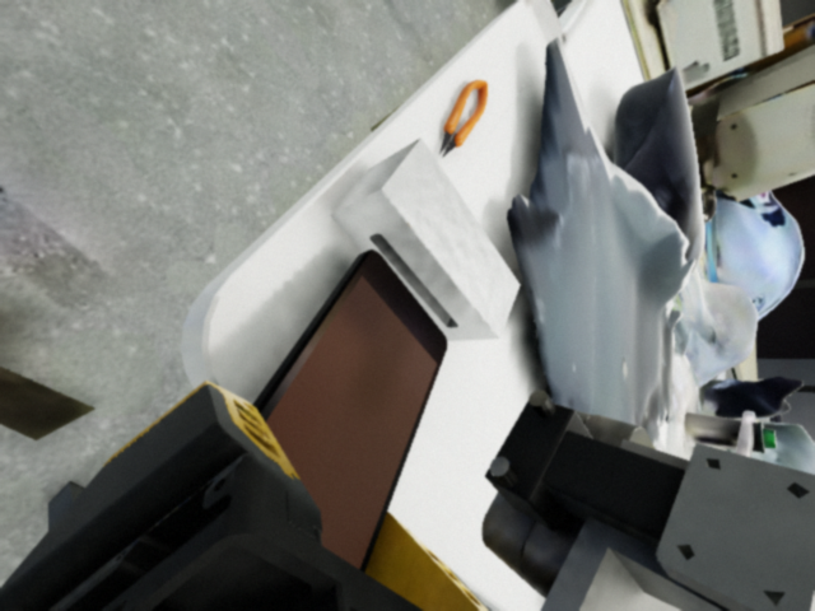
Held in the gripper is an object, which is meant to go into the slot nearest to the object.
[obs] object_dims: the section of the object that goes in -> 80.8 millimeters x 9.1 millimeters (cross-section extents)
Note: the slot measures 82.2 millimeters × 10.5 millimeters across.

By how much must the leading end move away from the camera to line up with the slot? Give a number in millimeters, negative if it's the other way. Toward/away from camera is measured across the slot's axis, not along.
0
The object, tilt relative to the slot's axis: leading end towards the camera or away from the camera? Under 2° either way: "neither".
away
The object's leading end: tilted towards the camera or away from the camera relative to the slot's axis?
away
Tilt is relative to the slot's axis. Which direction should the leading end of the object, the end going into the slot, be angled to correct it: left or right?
right
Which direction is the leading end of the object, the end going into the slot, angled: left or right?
left
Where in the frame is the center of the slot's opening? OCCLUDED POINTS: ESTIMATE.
[417, 285]
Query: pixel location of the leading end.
[410, 297]
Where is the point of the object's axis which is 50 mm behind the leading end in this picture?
[376, 364]
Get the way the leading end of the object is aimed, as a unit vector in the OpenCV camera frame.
[0.35, -0.69, 0.64]
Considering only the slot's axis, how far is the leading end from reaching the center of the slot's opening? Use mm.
10 mm
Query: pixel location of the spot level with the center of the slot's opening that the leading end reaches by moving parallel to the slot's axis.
[417, 284]
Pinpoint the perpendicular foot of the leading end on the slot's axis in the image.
[409, 297]
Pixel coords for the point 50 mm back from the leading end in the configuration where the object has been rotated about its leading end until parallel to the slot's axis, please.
[369, 368]
